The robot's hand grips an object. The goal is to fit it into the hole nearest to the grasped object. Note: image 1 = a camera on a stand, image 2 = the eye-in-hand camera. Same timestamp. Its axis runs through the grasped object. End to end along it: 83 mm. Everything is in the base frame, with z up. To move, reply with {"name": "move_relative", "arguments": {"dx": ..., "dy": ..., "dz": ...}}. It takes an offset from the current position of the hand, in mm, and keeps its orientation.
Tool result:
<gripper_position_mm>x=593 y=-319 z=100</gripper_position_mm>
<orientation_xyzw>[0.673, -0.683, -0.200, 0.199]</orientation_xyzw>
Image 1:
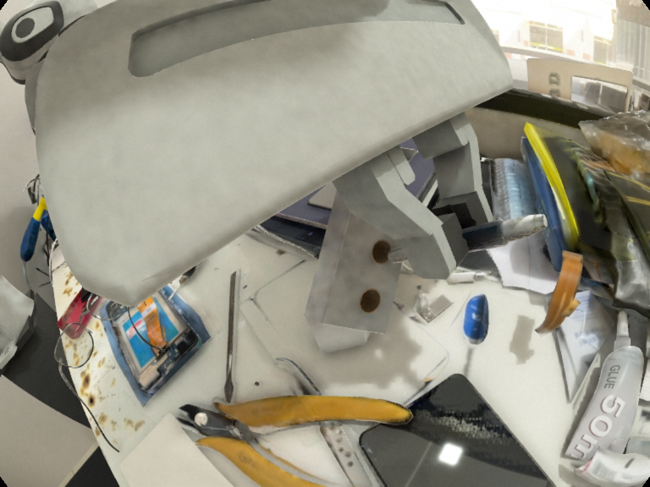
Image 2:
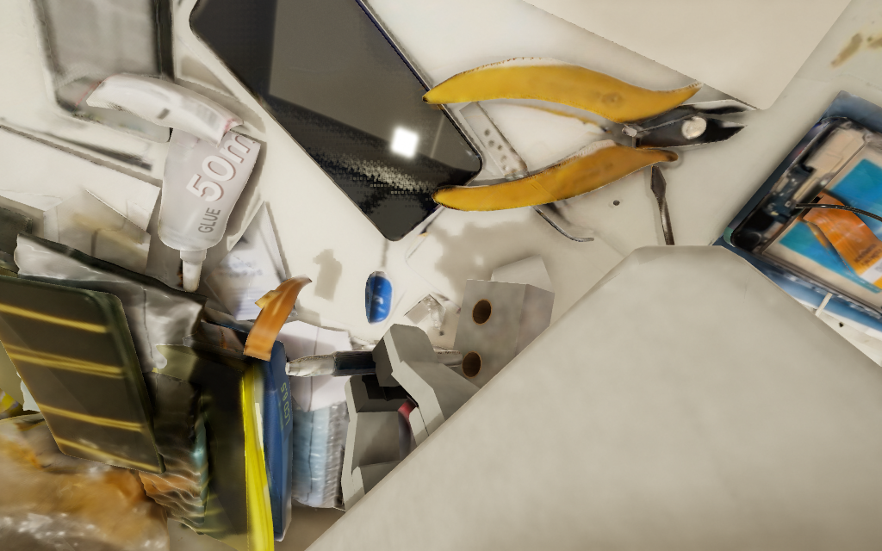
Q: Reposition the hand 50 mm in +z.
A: {"name": "move_relative", "arguments": {"dx": 0, "dy": 0, "dz": 50}}
